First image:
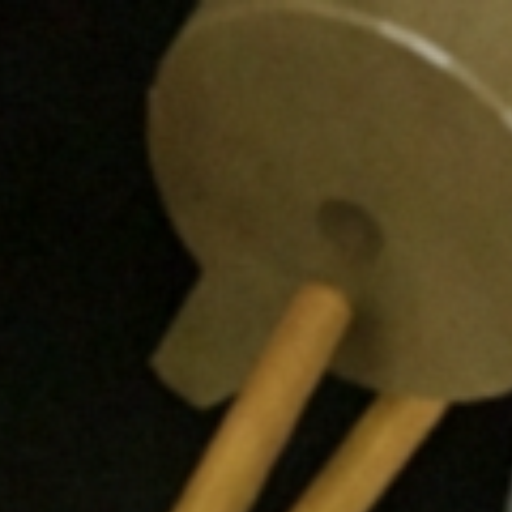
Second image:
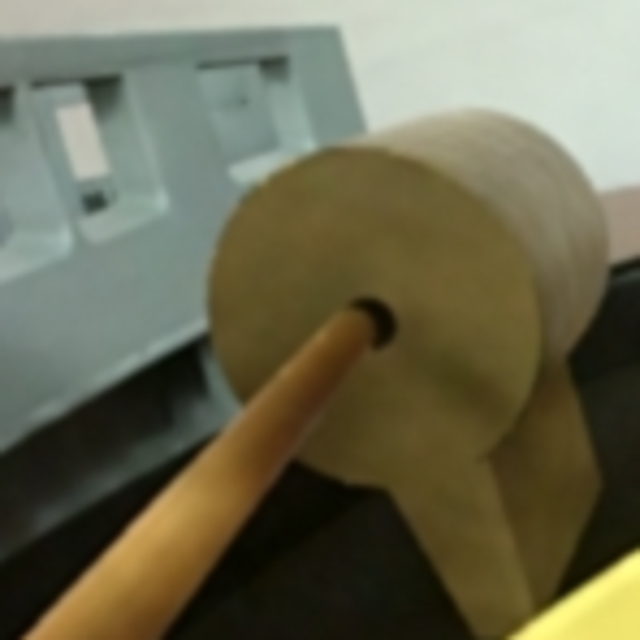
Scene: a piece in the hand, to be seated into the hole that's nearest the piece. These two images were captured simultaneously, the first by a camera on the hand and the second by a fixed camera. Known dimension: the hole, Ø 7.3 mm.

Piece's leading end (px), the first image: [329, 295]
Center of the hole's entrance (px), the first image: [350, 230]
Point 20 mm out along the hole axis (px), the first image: [231, 405]
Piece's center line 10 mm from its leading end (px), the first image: [275, 393]
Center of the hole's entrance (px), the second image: [369, 323]
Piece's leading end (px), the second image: [355, 327]
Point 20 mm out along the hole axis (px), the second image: [297, 377]
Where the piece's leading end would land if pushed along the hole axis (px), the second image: [376, 311]
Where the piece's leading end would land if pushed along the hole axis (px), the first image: [369, 236]
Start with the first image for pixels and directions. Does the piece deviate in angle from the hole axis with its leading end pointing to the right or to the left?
Left
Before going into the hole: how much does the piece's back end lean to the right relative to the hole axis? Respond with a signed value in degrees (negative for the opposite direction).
6
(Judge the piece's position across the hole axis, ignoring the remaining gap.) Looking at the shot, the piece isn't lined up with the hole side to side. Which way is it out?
Right
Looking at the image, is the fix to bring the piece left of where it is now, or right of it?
The fix is to bring it left.
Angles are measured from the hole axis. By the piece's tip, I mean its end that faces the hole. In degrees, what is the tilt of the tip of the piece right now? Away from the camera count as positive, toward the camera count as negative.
-6°
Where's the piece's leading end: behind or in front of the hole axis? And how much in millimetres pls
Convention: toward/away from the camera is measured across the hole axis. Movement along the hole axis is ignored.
0.9 mm in front
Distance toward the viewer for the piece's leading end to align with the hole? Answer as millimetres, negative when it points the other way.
-0.9
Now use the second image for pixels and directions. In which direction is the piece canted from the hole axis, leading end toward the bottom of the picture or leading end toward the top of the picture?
Up
